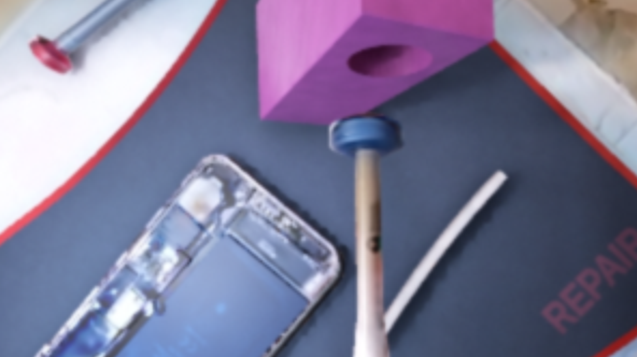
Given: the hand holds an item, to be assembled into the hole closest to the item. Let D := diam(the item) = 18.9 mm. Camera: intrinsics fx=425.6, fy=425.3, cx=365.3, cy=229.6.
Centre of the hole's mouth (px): (389, 62)
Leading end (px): (366, 121)
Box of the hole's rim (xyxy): [347, 44, 432, 77]
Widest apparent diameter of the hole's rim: 85 px
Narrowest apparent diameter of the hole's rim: 32 px
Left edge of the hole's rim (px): (346, 64)
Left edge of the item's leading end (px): (332, 122)
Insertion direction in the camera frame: [-0.03, -1.00, -0.02]
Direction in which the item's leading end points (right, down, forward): [-0.01, -0.99, 0.11]
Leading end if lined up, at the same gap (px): (391, 124)
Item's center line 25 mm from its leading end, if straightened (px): (369, 219)
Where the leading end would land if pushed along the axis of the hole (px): (364, 57)
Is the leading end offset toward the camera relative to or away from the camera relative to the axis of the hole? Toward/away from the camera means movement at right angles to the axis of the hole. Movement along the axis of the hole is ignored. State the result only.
Toward
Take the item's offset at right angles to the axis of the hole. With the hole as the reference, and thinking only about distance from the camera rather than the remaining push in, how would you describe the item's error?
Closer to the camera than the target
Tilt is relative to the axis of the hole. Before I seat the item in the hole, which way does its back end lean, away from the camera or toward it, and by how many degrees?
Toward the camera, by 7 degrees.
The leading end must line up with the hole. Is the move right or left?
Right
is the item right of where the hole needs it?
no
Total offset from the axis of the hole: 8 mm
